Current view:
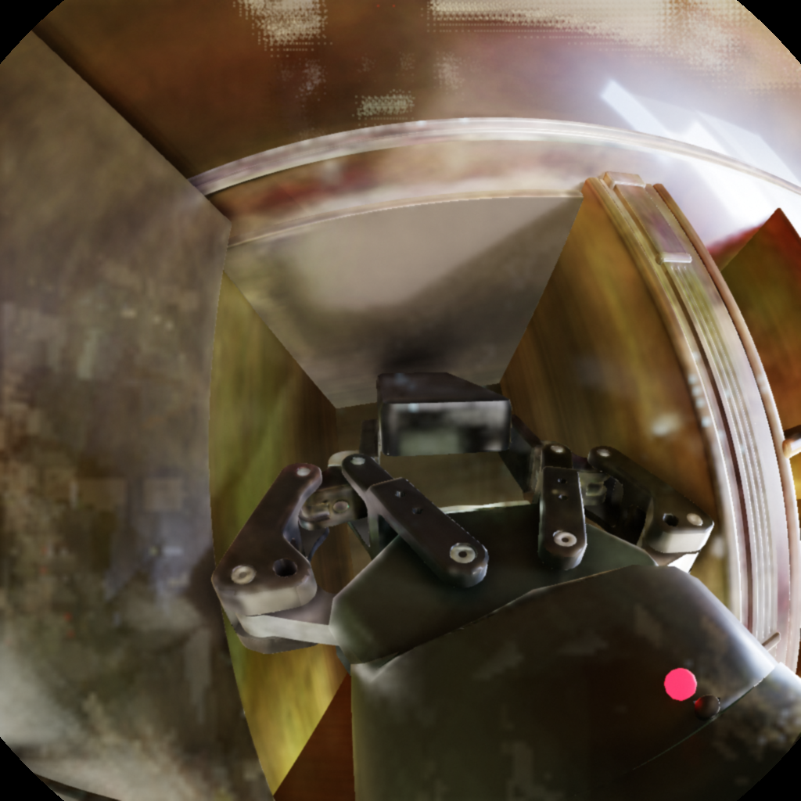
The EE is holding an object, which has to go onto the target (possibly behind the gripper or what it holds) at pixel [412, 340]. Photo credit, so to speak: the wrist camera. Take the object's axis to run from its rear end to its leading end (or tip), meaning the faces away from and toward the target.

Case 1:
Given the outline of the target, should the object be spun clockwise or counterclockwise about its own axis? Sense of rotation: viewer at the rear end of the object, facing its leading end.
Counterclockwise

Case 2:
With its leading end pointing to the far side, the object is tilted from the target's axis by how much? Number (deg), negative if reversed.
-27

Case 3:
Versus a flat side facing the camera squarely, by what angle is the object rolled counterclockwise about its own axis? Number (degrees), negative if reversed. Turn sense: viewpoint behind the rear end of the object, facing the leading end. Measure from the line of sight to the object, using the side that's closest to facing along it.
-9

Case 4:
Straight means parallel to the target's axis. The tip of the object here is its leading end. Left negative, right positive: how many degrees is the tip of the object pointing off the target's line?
9°

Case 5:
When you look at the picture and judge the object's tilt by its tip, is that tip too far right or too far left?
The tip is too far right.

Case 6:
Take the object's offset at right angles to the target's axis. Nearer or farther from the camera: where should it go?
farther
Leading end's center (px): (426, 381)
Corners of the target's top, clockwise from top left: (207, 252), (585, 196), (499, 383), (335, 408)
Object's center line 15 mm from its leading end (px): (426, 406)
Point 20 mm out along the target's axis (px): (417, 368)
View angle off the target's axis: 63°
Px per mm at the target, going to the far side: 0.7
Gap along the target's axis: 35.1 mm
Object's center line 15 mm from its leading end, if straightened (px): (430, 405)
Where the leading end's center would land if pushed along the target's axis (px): (417, 329)
